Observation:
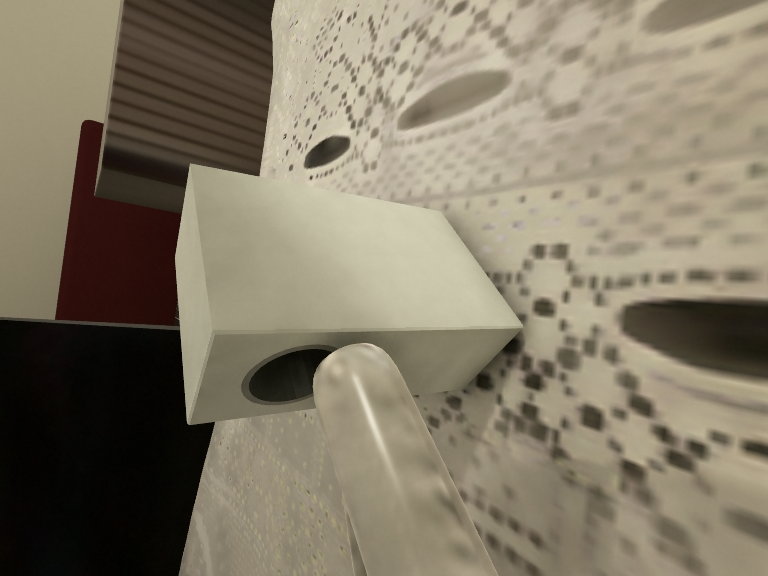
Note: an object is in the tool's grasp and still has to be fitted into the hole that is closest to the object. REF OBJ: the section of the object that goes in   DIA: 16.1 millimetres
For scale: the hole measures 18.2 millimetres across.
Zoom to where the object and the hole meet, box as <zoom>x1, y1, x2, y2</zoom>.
<zoom>200, 146, 630, 576</zoom>
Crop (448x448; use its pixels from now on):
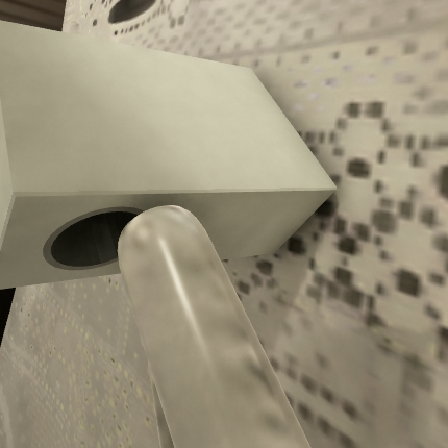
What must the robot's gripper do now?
Shift the object 10 mm left and 6 mm away from the camera. Then guide it straight in.
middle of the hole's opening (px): (100, 240)
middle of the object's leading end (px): (153, 222)
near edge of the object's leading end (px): (149, 203)
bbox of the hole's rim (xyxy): [50, 211, 147, 266]
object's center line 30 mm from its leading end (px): (224, 403)
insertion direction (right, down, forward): [-0.36, -0.72, 0.59]
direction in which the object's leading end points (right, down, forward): [-0.38, -0.73, 0.57]
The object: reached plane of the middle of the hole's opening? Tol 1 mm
no
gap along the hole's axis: 3 mm
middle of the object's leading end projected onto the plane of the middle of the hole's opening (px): (147, 207)
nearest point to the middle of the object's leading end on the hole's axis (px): (105, 256)
